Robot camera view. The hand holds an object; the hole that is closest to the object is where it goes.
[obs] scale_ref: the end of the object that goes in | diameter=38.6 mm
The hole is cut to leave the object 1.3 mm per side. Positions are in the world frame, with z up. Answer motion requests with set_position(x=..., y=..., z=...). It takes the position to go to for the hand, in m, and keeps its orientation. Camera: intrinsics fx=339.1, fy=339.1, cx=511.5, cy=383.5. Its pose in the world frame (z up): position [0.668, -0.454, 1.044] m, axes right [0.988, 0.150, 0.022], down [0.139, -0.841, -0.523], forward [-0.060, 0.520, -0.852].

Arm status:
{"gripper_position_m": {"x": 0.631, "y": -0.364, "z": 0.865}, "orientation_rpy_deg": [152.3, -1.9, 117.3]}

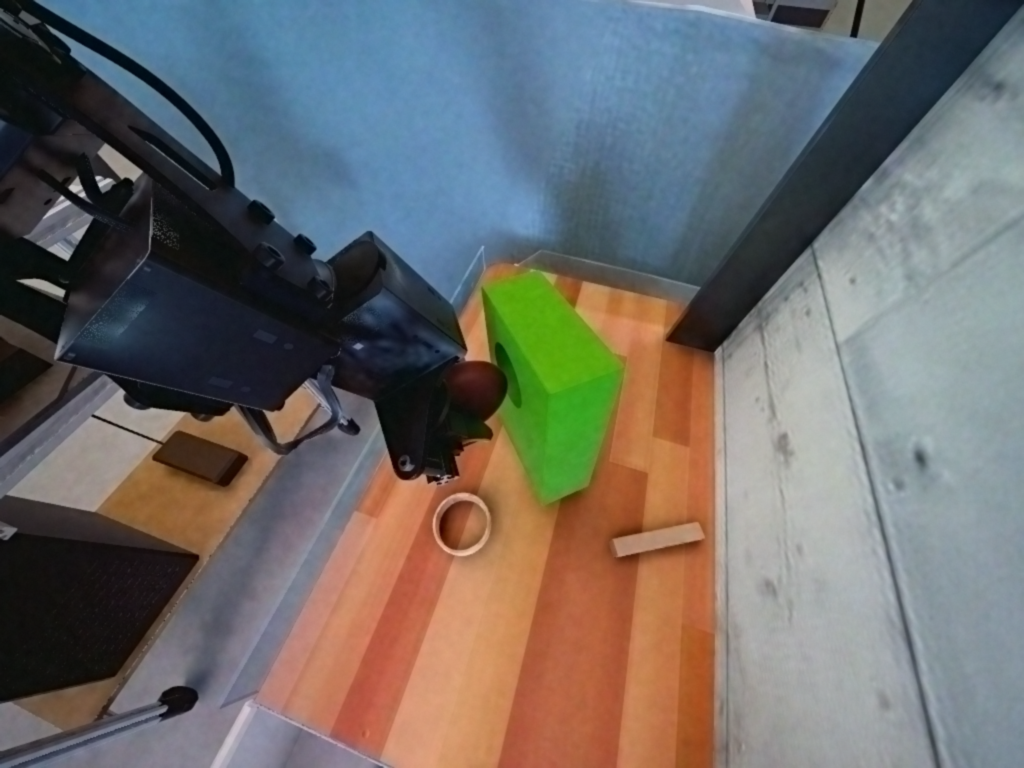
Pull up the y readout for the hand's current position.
-0.364 m
